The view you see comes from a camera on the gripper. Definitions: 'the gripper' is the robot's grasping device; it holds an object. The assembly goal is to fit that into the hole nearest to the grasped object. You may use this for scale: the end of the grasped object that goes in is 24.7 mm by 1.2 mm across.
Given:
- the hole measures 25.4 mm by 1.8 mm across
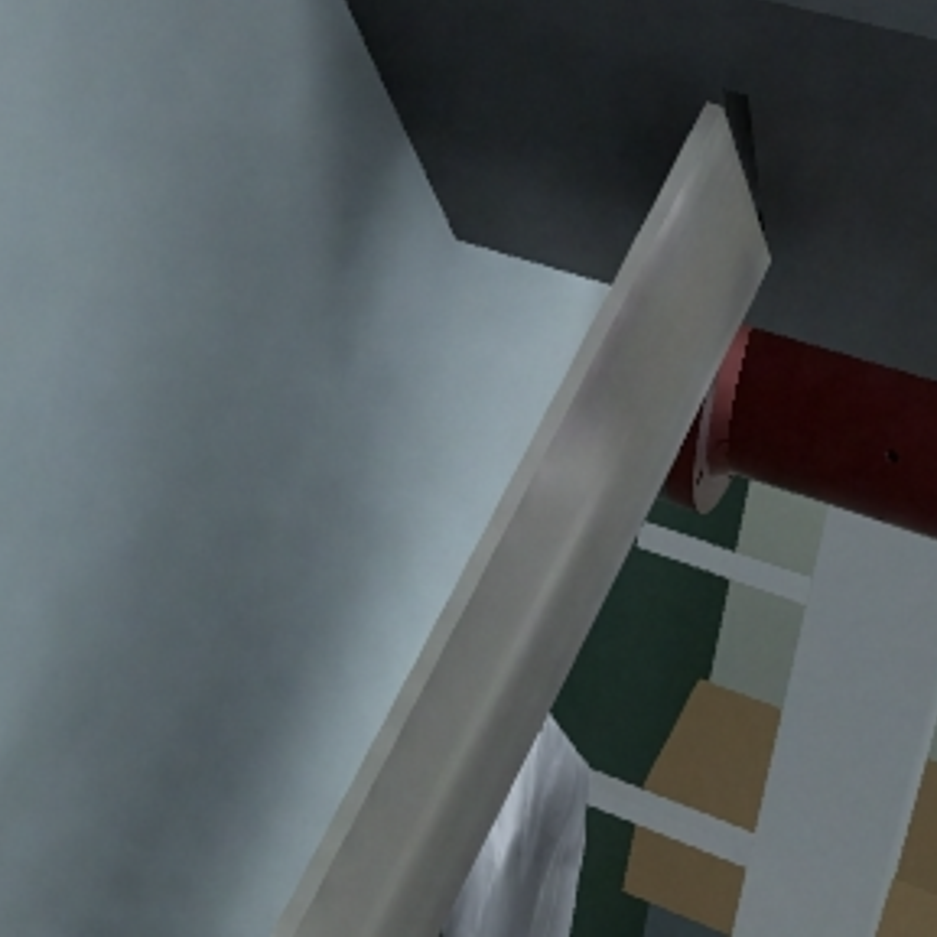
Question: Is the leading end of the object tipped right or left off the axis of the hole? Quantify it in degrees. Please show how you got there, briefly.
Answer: Leading end at (744, 181)
50 mm back along its center line: (419, 831)
If it were straight, that would be at (488, 864)
The difference has a component of 77.3 px left
At about 16.13 px/mm, that's 77.3 / 16.13 = 4.8 mm
Its tail end leans asin(4.8 / 50) = 6° that way, so its leading end points right
Final answer: Right, 6 deg
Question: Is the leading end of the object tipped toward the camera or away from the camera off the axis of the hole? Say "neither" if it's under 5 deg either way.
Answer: neither
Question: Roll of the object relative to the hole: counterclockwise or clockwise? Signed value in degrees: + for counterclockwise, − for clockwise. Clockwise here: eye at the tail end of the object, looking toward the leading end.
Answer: 4
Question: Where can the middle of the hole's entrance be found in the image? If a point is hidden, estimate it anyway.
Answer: (746, 178)
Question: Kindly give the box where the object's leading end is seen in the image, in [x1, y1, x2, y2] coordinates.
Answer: [713, 88, 771, 260]
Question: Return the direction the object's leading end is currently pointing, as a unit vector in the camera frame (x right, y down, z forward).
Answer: [0.46, -0.81, 0.37]
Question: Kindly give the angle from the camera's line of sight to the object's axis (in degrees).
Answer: 66 deg
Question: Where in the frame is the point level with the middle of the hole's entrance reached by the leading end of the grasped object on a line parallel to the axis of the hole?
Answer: (749, 168)
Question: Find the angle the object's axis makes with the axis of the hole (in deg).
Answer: 6 deg
